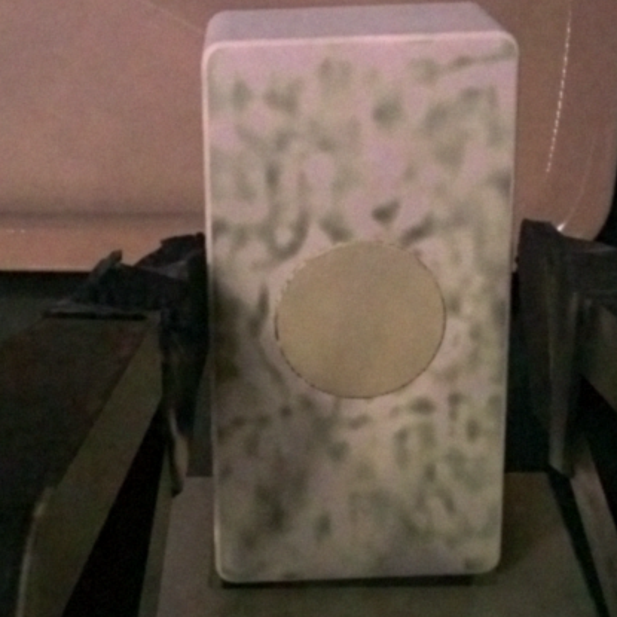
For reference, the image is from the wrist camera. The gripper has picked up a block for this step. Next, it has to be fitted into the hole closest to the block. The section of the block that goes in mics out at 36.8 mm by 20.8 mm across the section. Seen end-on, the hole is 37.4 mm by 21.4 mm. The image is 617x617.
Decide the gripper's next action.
It's lined up and straight, so push it straight in.

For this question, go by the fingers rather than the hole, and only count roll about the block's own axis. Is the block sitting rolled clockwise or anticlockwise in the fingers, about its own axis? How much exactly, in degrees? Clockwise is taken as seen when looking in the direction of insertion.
anticlockwise, 1.5 degrees
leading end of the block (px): [352, 533]
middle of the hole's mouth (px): [349, 537]
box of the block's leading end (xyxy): [218, 488, 498, 585]
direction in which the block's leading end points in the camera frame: [0.03, 0.95, 0.31]
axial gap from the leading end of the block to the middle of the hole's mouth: 0.4 mm
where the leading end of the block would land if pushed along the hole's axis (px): [352, 536]
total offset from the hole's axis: 0.6 mm
